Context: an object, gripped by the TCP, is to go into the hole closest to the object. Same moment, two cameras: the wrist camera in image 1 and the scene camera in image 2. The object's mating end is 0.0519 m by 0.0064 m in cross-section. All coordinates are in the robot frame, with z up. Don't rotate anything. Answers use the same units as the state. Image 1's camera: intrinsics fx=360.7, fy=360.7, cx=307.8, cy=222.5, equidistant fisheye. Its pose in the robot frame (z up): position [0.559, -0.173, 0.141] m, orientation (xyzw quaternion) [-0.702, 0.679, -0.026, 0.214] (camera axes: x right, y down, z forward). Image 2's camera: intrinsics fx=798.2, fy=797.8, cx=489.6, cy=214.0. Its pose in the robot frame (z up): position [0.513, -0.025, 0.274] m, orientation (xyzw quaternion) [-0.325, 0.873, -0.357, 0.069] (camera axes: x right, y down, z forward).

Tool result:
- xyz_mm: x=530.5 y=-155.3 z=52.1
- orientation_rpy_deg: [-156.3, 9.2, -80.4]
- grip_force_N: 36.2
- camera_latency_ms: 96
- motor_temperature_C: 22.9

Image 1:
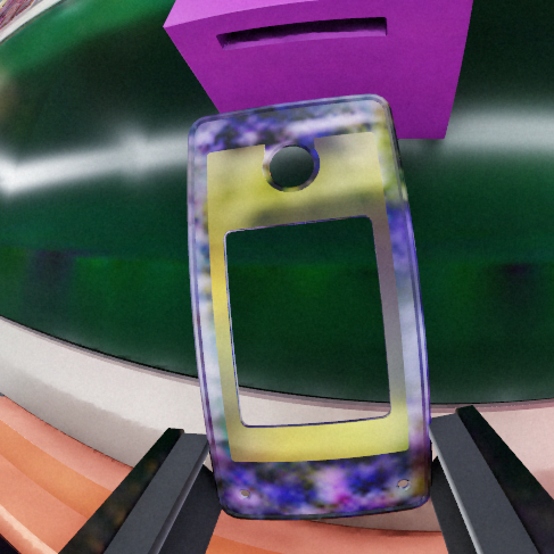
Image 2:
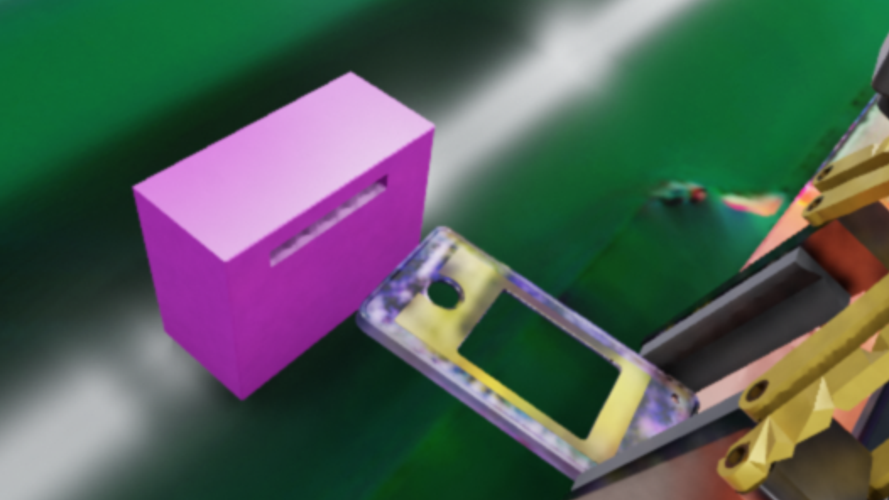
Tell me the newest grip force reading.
36.2 N
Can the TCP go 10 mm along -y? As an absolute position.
x=530.5 y=-165.3 z=52.1
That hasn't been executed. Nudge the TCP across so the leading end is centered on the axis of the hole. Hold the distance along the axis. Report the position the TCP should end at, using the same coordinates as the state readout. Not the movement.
x=530.5 y=-155.8 z=52.3
